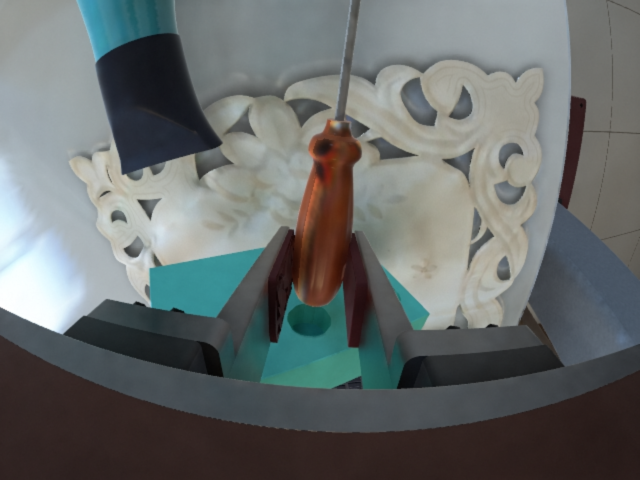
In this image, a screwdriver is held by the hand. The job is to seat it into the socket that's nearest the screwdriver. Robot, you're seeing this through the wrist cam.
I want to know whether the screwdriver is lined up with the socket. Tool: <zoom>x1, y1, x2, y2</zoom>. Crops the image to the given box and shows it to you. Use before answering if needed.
<zoom>140, 40, 460, 360</zoom>
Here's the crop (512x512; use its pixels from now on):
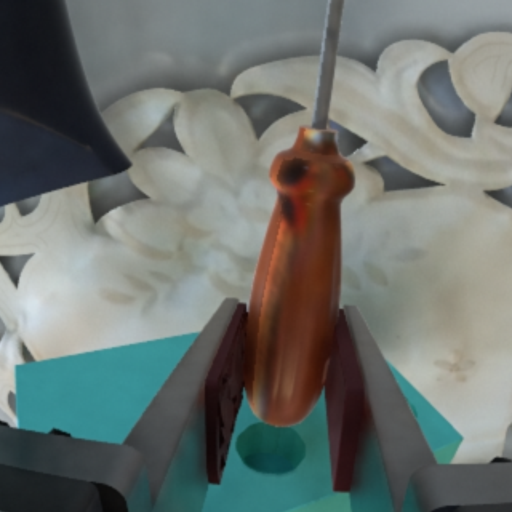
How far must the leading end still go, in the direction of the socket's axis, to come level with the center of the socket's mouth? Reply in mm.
25.8 mm
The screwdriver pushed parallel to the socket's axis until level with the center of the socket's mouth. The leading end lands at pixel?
(269, 474)
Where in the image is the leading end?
(278, 414)
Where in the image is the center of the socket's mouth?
(271, 446)
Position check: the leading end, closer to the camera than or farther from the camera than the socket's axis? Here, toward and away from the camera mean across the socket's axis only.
closer
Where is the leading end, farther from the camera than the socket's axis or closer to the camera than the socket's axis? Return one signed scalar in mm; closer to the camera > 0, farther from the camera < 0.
11.1
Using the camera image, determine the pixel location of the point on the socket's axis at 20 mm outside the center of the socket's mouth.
(278, 400)
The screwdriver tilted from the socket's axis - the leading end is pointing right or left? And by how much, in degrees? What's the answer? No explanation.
right, 1°
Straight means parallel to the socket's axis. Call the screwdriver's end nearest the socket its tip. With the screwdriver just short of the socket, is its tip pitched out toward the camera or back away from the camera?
Out toward the camera
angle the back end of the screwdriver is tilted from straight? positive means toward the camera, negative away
-3°
